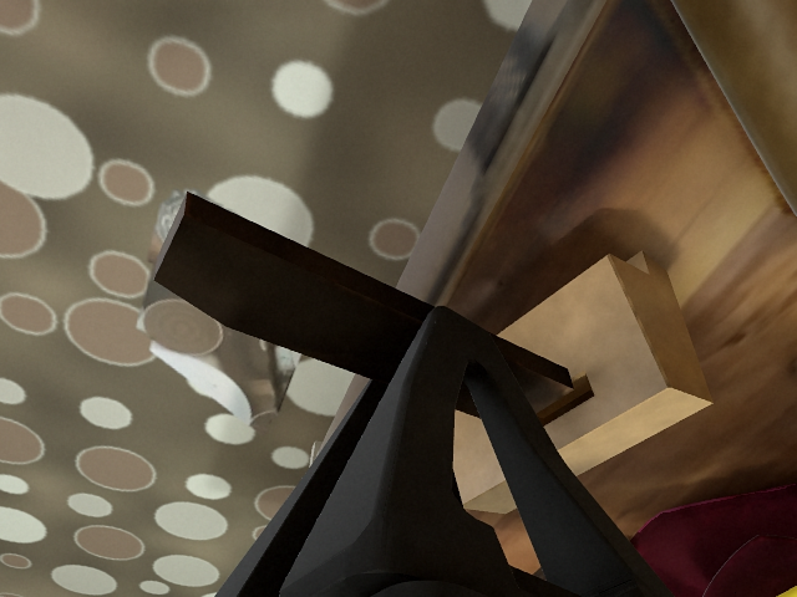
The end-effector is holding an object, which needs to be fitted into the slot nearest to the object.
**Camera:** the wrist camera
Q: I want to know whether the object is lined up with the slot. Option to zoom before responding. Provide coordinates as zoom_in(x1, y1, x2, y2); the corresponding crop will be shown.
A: zoom_in(270, 170, 660, 560)
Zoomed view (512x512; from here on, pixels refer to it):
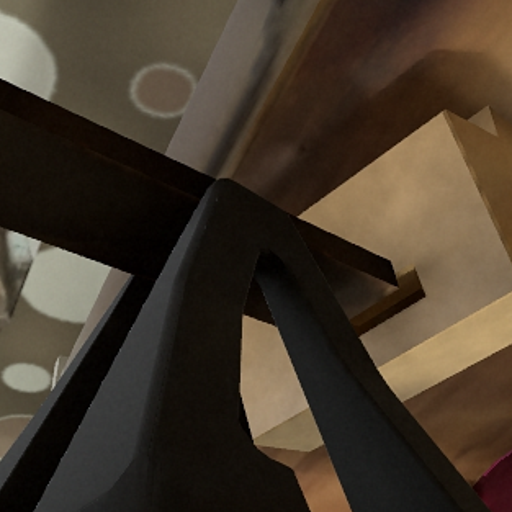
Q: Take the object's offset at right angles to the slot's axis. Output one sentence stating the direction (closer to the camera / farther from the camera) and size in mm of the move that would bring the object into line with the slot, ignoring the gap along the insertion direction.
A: Move it 2.1 mm closer to the camera.
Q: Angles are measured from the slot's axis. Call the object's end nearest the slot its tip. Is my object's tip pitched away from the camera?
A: No.
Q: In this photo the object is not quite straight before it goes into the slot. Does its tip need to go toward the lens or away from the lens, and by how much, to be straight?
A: Away from the lens, 6°
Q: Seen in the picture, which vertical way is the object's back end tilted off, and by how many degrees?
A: Up, 5°
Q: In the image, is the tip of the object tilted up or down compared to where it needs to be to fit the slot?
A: down
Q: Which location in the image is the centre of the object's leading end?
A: (353, 302)
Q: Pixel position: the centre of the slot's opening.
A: (373, 307)
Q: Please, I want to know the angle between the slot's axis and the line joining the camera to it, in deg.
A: 39°
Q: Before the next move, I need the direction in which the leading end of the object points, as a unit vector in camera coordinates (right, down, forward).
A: [0.78, 0.35, 0.52]
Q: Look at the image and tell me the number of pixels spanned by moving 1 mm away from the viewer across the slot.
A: 4.3
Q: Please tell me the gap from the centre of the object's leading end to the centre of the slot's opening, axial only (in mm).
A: 3.3 mm
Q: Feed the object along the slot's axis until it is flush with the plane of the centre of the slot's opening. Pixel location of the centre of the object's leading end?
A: (364, 305)
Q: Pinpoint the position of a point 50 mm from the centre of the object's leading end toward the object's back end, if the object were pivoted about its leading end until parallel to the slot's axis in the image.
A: (151, 244)
